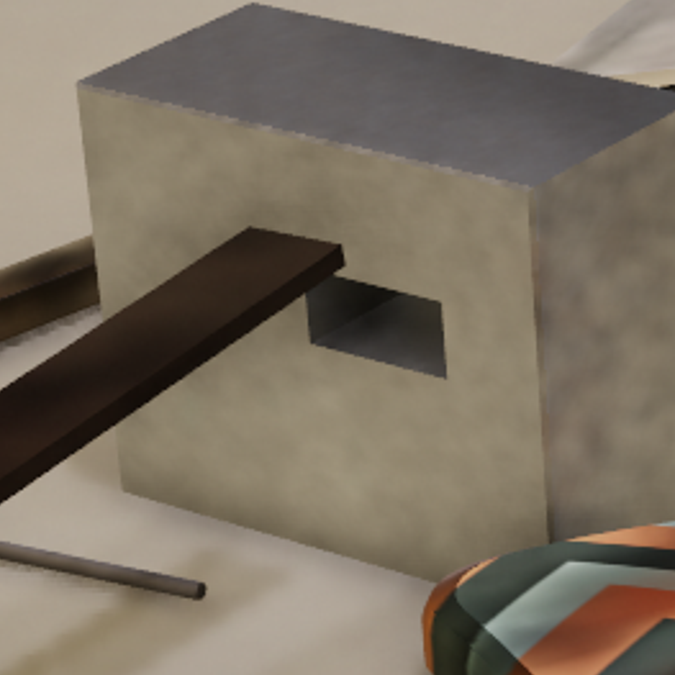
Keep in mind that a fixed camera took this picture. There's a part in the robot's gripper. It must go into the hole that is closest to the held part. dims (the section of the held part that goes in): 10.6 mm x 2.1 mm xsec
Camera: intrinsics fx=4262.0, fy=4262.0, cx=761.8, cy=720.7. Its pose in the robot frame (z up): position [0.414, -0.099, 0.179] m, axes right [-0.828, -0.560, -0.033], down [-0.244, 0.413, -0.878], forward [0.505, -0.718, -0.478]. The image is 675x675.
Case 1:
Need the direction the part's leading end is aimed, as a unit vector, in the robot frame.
[-0.01, -0.99, 0.11]

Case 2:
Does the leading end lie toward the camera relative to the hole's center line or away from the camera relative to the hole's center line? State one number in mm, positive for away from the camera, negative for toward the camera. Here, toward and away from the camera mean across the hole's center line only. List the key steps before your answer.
Leading end at (299, 244), hole at (374, 323)
Gap along the axis ≈ 6.8 mm
Pushed straight in, it lands at (347, 219)
Its miss has a component of 25.3 px toward the camera
Scale that way ≈ 7.73 px/mm
Offset = 25.3 / 7.73 = 3.3 mm
Final answer: -3.3

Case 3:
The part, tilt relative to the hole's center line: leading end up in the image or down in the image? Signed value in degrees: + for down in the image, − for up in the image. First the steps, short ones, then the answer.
Leading end at (299, 244)
30 mm back along its center line: (75, 397)
If it were straight, that would be at (72, 362)
The difference has a component of 32.1 px down in the image
At about 11.95 px/mm, that's 32.1 / 11.95 = 2.7 mm
Its rear end leans asin(2.7 / 30) = 5° that way, so its leading end points up in the image
Final answer: -5

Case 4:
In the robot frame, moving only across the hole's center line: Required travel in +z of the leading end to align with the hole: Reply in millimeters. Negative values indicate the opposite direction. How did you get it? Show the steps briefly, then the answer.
Move down in the image ≈ 9.4 mm, along [-0.53, 0.00, -0.85]
Move away from the camera ≈ 3.3 mm, along [0.85, 0.00, -0.53]
z: 9.4 × -0.85 + 3.3 × -0.53 = -9.7 mm
Final answer: -9.7

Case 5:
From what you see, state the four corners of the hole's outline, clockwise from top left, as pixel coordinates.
(303, 267), (441, 301), (447, 379), (309, 343)

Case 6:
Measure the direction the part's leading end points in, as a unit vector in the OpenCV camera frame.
[0.56, -0.51, 0.65]

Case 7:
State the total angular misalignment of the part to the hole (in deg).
7°
